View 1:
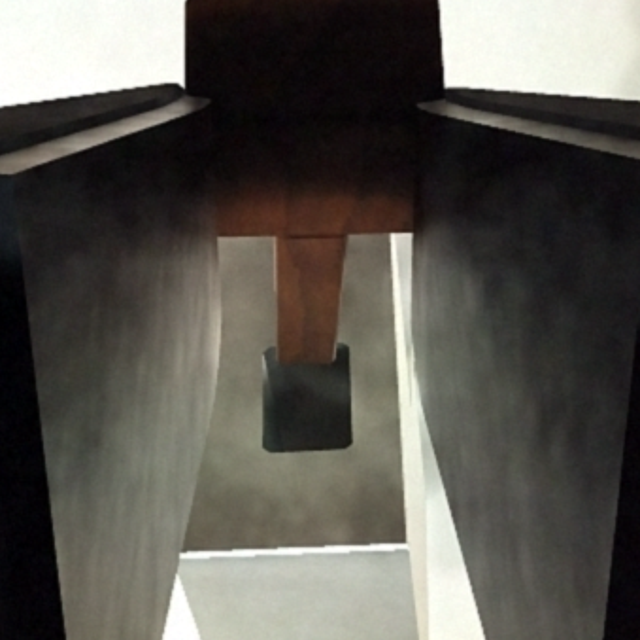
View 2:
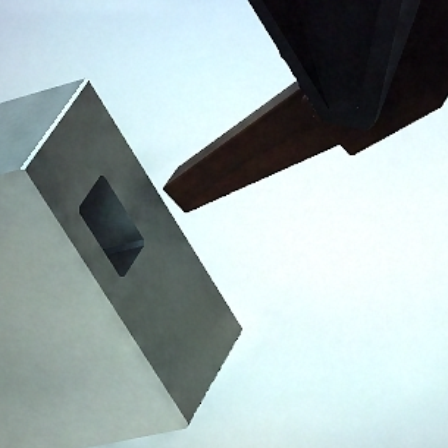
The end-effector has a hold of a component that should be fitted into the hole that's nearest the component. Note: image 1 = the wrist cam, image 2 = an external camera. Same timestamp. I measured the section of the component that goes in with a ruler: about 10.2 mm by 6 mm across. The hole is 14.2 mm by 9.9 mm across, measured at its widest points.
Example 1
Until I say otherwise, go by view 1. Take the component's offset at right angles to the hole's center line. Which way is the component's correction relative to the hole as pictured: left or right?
Left
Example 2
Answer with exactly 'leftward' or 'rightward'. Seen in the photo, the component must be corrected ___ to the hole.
leftward
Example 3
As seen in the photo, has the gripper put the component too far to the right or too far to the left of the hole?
It has put it too far to the right.
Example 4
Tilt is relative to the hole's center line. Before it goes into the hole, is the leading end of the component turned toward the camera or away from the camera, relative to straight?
away
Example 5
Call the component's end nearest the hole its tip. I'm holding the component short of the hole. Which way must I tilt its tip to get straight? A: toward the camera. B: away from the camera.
A
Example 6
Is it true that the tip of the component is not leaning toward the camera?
Yes
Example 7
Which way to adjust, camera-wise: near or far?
Far.
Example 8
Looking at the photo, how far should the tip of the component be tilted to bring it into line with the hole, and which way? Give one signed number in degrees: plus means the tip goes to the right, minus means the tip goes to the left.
4°
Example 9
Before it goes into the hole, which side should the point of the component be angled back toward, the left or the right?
It should be angled back toward the right.
